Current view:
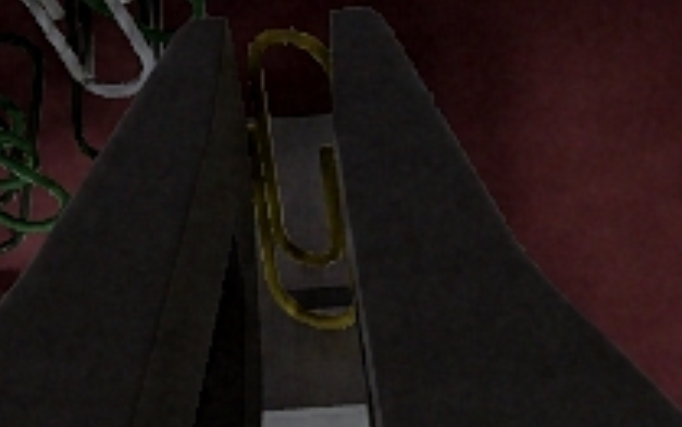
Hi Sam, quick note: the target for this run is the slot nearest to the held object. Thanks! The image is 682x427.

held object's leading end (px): (320, 326)
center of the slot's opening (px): (340, 296)
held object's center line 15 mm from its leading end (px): (301, 186)
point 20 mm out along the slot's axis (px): (324, 123)
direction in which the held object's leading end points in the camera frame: [0.11, 0.81, 0.57]
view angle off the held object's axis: 42°
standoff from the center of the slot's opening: 1 mm
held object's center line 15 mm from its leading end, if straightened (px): (305, 199)
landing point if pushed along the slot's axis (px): (320, 331)
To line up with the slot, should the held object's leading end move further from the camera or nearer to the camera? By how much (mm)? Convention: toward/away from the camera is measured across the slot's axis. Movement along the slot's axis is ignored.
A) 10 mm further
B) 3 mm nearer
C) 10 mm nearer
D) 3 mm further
D
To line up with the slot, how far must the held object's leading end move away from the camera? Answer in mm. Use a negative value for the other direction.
3
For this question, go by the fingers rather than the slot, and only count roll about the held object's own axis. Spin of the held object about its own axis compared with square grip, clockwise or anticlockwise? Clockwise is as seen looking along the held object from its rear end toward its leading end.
clockwise
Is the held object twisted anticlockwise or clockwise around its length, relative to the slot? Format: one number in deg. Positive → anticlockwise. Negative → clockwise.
-23
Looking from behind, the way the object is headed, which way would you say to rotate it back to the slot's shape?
Counterclockwise.
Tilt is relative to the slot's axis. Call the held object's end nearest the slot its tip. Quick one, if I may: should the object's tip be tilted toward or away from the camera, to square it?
Away
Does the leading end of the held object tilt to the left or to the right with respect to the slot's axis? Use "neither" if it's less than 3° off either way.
neither
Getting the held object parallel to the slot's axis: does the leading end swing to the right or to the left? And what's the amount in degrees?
left, 1°
